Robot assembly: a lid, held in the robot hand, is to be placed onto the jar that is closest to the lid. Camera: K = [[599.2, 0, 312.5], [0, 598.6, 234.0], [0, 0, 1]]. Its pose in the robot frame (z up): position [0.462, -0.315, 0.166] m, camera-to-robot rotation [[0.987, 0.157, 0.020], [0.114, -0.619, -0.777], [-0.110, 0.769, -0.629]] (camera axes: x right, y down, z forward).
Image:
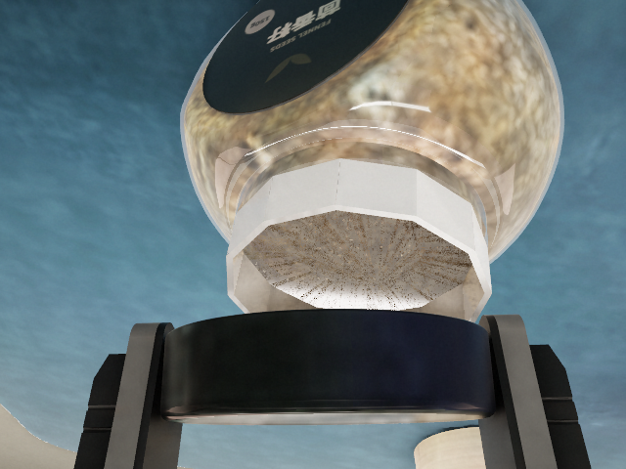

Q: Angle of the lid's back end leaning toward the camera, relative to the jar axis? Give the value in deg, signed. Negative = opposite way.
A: -20

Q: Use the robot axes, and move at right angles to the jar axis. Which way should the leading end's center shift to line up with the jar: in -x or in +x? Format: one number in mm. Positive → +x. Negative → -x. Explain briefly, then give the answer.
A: Move right ≈ 4.9 mm, along [0.99, 0.10, 0.00]
Move away from the camera ≈ 0.1 mm, along [0.10, -0.99, 0.00]
x: 4.9 × 0.99 + 0.1 × 0.1 = 4.9 mm
Answer: 4.9

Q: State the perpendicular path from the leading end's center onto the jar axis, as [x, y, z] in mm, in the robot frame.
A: [4.9, 0.4, 0.0]

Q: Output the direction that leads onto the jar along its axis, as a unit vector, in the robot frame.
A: [0.00, 0.00, -1.00]

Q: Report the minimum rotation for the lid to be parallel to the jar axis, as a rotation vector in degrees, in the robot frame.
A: [-19, -9, 0]

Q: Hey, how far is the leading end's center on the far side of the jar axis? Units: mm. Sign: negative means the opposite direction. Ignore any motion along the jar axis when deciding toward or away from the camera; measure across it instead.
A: -0.1
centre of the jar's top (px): (354, 294)
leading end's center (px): (325, 341)
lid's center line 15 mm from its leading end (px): (327, 419)
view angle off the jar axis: 56°
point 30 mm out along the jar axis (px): (343, 431)
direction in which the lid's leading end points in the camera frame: [-0.01, -0.94, 0.33]
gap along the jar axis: 12.0 mm
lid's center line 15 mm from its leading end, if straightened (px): (318, 412)
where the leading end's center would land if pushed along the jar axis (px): (331, 291)
